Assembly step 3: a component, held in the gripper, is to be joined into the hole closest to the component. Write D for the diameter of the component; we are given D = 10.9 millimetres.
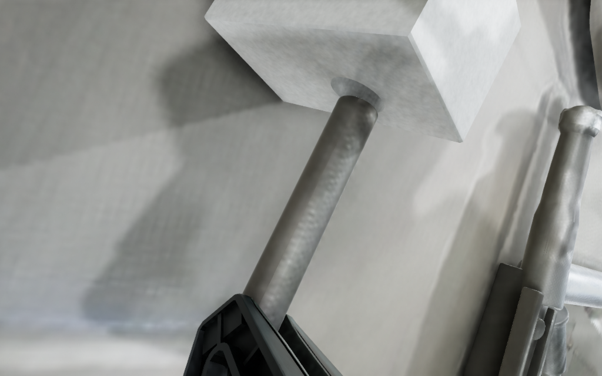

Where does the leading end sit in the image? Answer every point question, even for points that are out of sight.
[358, 106]
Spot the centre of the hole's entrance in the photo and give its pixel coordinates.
[357, 95]
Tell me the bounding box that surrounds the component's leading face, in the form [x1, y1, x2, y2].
[339, 93, 379, 118]
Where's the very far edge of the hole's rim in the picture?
[351, 105]
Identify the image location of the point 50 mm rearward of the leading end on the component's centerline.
[270, 291]
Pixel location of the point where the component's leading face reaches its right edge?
[378, 115]
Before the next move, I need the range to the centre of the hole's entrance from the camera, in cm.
12.0 cm
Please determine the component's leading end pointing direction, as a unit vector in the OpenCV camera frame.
[0.43, -0.88, 0.22]
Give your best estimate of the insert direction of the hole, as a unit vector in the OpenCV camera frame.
[0.48, -0.86, 0.16]
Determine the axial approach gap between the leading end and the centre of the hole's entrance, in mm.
3.1 mm
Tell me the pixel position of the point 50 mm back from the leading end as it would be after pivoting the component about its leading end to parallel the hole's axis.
[260, 285]
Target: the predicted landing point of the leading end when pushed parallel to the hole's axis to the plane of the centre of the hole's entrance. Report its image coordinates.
[364, 96]
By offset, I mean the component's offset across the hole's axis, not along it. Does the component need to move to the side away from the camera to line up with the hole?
Yes
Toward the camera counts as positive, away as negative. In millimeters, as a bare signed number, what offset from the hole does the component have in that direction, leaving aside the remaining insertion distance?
2.0
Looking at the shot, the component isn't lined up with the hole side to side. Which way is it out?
Right
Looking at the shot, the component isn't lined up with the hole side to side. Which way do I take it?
Left
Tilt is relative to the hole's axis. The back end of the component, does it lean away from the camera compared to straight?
No
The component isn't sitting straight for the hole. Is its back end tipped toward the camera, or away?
Toward
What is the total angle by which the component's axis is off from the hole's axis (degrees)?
5°
